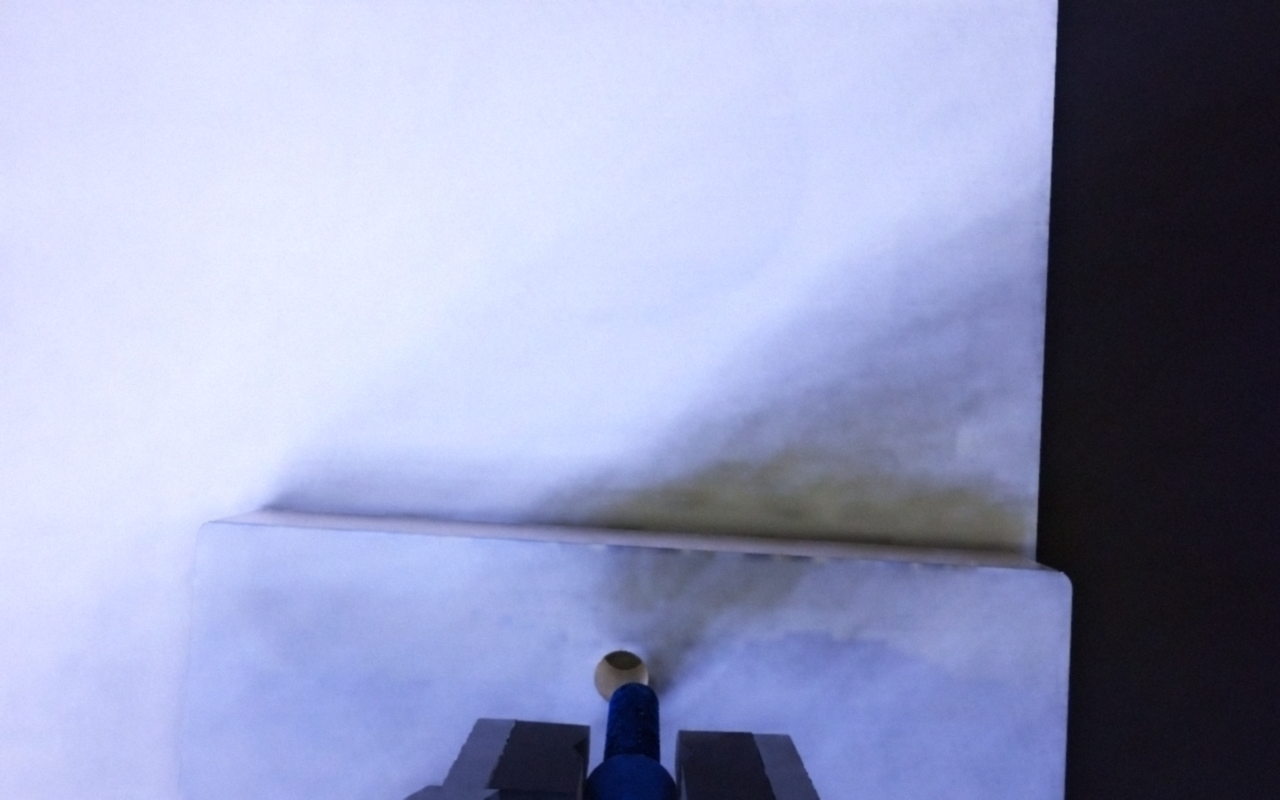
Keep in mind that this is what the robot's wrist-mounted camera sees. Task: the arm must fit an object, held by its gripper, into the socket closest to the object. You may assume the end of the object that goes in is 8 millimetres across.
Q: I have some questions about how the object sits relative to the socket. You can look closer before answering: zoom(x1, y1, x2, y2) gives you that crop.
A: zoom(530, 570, 760, 800)
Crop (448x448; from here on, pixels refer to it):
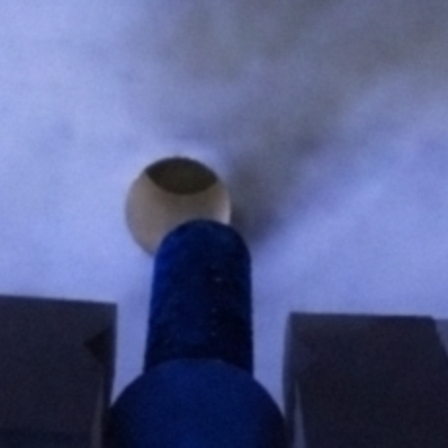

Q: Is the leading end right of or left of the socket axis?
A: right

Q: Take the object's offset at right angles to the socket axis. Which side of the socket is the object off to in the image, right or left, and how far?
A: Right, 2.5 mm

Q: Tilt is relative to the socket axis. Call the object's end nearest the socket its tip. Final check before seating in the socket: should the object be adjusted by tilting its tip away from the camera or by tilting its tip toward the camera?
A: It should be adjusted by tilting its tip 7° away from the camera.

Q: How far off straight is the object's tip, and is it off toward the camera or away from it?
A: 7°, toward the camera

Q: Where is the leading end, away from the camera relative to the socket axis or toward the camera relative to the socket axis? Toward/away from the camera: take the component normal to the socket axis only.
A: away

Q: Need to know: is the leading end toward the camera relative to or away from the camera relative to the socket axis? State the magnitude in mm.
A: away, 2.4 mm

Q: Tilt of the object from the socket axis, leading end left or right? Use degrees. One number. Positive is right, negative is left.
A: -1

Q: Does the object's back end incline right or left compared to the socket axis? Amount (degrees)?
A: right, 1°

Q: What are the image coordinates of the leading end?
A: [202, 260]

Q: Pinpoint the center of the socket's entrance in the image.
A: [177, 209]

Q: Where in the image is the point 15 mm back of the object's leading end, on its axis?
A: [197, 388]

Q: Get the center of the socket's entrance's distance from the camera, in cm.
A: 11.3 cm

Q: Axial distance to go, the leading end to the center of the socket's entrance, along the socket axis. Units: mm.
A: 3.6 mm

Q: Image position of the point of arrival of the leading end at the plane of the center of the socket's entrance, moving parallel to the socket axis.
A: [203, 240]

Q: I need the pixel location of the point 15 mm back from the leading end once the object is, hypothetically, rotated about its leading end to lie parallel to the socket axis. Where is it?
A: [197, 361]
